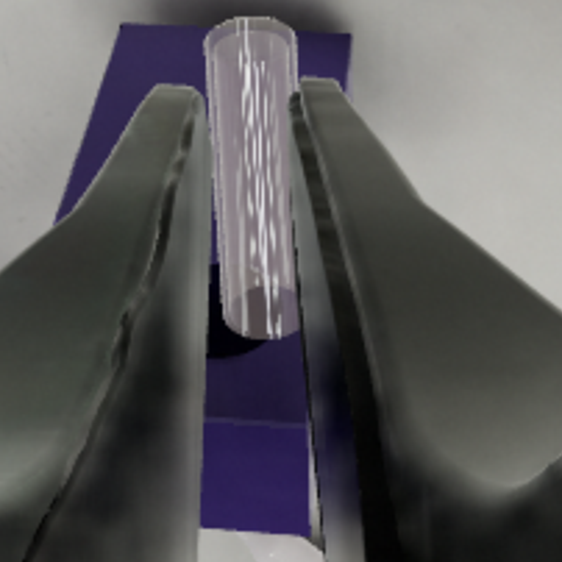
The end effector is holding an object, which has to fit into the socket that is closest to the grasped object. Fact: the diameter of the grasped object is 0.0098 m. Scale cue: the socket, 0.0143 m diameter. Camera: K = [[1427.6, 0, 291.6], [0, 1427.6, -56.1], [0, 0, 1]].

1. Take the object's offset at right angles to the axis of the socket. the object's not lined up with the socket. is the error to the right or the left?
to the right

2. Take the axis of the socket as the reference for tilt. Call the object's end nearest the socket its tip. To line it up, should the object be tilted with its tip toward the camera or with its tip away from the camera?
Tilt it 8° with its tip away from the camera.

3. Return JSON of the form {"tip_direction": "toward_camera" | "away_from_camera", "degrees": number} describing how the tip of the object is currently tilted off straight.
{"tip_direction": "toward_camera", "degrees": 8}

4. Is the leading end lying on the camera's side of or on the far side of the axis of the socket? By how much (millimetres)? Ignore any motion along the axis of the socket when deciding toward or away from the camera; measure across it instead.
Camera's side, 5.4 mm

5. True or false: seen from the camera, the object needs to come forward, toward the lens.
False
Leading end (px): [266, 309]
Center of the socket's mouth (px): [221, 309]
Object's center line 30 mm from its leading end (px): [252, 78]
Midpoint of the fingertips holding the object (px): [250, 68]
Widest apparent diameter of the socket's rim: 123 px
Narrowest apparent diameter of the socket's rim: 94 px
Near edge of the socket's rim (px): [223, 358]
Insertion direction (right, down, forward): [0.02, 0.83, 0.56]
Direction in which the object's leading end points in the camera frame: [0.04, 0.90, 0.43]
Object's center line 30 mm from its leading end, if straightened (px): [257, 102]
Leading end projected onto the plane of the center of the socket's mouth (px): [268, 342]
